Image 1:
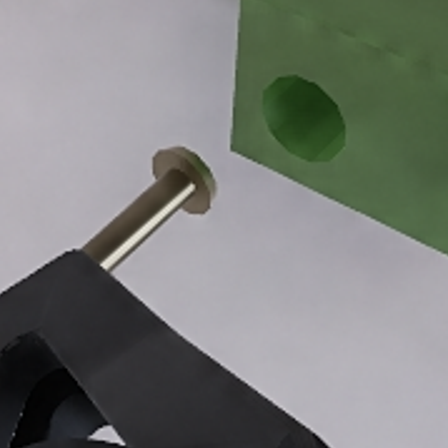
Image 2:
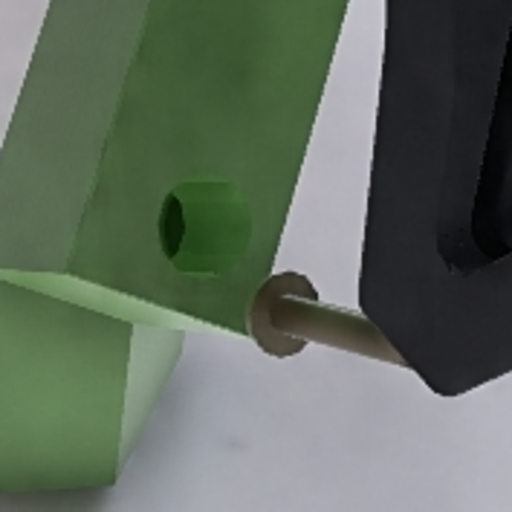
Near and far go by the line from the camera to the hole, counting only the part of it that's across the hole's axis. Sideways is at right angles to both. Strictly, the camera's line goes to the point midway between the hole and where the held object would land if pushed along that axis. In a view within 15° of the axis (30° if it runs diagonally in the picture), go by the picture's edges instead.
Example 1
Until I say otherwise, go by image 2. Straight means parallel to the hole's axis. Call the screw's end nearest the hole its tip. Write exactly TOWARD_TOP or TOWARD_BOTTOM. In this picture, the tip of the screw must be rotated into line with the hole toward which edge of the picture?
TOWARD_BOTTOM
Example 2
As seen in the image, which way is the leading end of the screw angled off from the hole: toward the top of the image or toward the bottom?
top
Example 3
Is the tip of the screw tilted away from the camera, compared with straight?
No
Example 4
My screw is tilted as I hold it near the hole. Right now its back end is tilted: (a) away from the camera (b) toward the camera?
a
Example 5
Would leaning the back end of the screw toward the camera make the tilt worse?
No
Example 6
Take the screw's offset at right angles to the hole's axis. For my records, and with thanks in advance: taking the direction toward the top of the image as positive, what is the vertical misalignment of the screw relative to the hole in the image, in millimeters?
-10 mm
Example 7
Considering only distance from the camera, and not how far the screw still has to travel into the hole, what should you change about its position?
Move it closer to the camera
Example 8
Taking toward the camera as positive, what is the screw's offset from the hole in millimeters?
-3 mm
